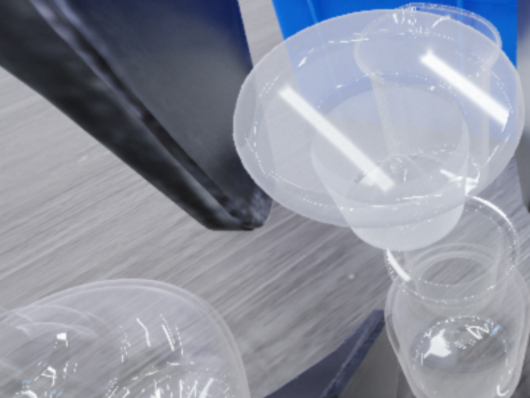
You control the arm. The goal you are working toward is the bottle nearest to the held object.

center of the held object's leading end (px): [404, 199]
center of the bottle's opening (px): [451, 242]
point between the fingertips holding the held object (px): [394, 151]
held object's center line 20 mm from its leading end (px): [383, 108]
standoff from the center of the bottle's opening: 26 mm
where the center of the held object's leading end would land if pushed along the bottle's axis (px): [422, 278]
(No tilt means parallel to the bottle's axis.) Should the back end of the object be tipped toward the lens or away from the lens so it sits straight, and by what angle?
Away from the lens, 5°
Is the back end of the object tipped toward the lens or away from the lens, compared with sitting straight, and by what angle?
Toward the lens, 5°
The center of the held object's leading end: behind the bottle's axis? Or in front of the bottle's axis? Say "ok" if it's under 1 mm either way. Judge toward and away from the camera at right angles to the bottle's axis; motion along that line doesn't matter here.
in front
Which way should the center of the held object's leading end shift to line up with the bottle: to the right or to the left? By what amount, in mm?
right, 8 mm
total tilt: 5°
